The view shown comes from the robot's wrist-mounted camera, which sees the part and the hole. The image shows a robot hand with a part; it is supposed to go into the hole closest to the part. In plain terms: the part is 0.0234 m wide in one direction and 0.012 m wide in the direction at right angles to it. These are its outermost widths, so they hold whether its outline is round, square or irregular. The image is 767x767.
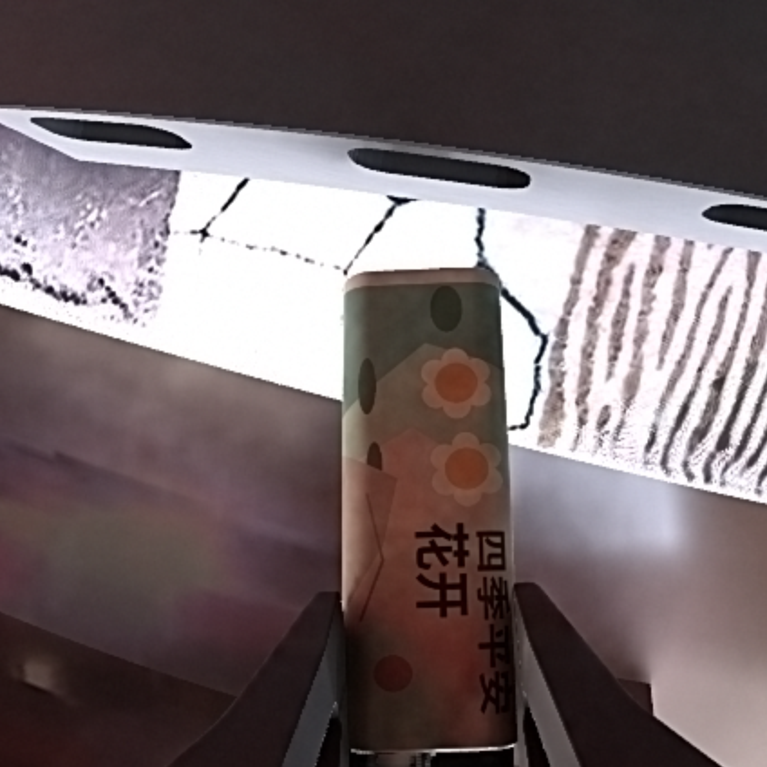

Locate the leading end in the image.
(421,282)

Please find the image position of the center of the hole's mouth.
(439,169)

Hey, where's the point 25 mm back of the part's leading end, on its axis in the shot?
(425,444)

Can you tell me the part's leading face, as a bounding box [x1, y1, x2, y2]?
[343, 264, 498, 299]

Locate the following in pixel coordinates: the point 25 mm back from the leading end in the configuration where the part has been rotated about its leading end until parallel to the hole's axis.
(396,445)

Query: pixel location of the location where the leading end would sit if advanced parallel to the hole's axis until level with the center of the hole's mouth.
(439,165)

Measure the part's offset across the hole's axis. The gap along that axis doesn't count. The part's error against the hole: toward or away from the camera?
Toward

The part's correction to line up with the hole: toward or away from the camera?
Away

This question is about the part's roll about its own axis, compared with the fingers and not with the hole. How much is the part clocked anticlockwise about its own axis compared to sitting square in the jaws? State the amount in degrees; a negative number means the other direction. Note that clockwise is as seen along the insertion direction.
1

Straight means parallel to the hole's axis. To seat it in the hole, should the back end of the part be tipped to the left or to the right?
left

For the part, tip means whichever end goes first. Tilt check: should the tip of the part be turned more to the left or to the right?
right

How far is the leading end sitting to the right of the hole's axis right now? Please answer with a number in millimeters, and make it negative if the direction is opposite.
-0.1

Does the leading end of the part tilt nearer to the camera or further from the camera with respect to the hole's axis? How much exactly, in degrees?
20 degrees further

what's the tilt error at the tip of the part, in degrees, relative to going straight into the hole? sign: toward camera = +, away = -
-20°
